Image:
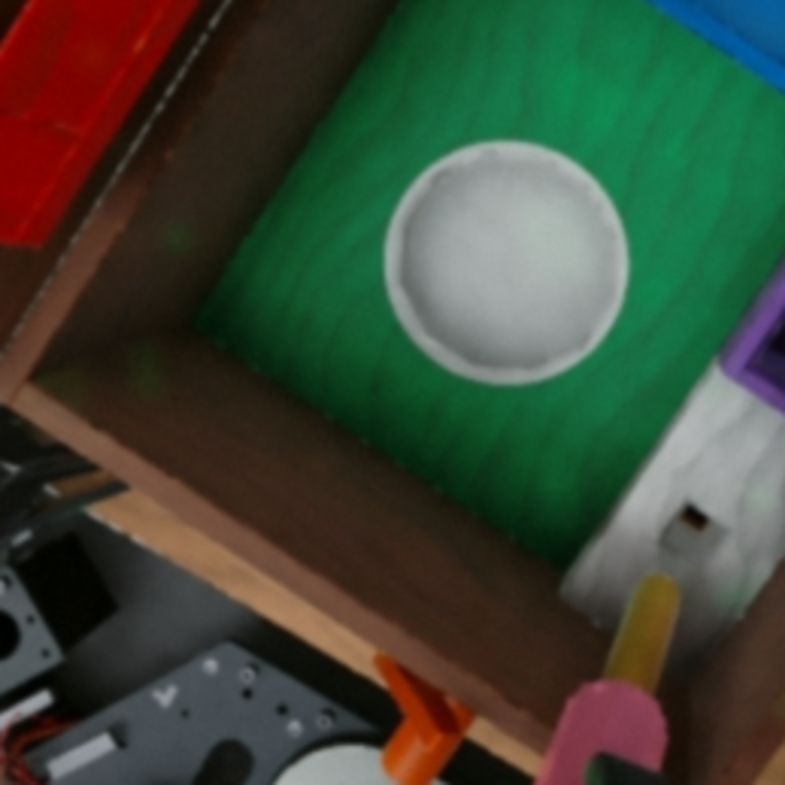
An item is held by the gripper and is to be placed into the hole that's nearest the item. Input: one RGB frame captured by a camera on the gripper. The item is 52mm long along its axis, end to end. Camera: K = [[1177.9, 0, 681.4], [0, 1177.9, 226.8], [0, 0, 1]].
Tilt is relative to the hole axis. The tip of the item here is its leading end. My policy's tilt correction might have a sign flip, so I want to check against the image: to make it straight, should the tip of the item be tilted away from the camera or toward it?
The tip should be tilted away from the camera.

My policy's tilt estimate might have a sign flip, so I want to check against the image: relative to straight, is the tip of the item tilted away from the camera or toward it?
The tip is tilted toward the camera.

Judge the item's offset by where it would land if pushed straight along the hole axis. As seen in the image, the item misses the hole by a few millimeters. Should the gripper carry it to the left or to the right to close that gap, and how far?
To the right, 4.5 mm

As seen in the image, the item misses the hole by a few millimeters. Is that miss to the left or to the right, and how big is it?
To the left, 4.5 mm

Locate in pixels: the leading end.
[661, 583]

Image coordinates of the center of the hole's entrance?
[695, 536]

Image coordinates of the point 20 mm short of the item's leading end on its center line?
[632, 673]

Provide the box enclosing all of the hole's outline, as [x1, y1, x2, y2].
[657, 499, 732, 573]

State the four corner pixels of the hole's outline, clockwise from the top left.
[687, 499], [732, 529], [702, 573], [657, 543]

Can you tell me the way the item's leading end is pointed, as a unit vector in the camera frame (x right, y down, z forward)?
[0.16, -0.24, 0.96]

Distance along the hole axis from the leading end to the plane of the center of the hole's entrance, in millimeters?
21.9 mm

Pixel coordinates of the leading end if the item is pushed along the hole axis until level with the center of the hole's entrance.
[665, 531]

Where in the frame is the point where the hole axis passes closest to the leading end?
[694, 589]
